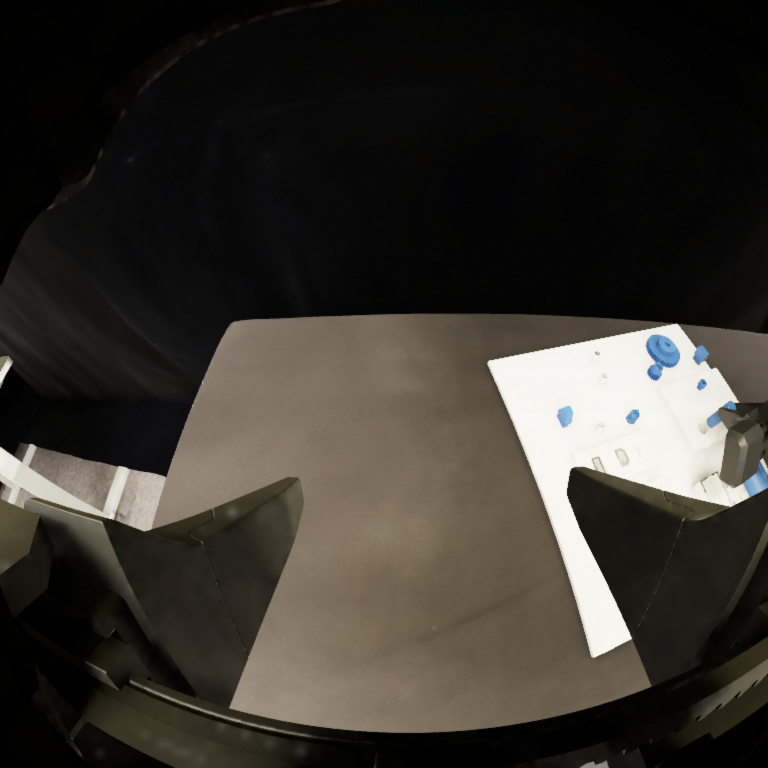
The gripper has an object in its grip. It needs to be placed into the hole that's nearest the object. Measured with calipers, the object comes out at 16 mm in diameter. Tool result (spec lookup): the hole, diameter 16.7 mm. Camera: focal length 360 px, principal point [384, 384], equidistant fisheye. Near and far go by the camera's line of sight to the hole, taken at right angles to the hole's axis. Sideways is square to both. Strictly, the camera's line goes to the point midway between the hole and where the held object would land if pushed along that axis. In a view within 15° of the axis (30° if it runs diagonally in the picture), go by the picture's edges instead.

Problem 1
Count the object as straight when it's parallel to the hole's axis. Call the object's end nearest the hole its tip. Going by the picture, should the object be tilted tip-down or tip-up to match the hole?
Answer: tip-down
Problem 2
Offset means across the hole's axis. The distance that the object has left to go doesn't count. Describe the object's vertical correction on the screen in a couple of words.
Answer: Move it up
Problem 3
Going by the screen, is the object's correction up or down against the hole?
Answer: The correction is up on the screen.
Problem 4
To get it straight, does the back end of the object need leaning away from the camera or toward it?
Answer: Away from the camera
